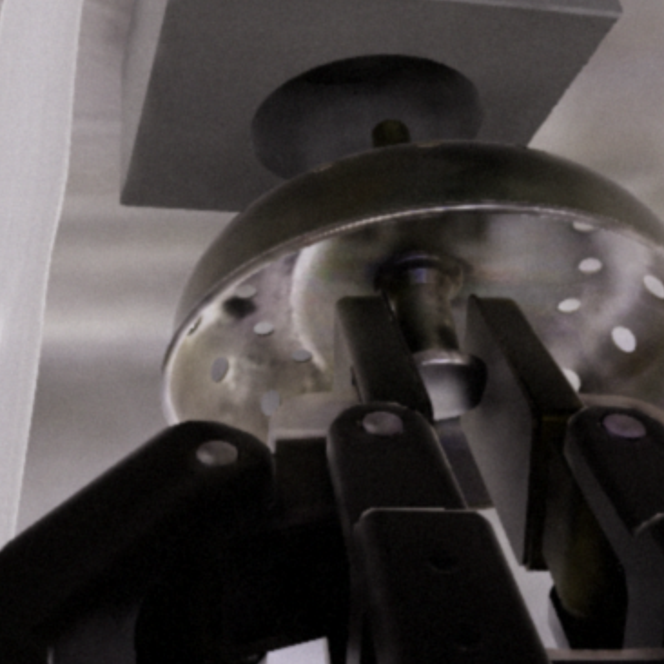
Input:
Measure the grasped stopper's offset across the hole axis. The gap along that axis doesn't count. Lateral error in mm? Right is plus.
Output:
4 mm
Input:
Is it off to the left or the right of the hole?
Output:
right
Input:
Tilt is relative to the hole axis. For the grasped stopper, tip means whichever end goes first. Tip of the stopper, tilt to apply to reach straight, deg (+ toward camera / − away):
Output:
10°
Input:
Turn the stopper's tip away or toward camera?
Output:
toward
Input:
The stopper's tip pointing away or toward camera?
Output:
away
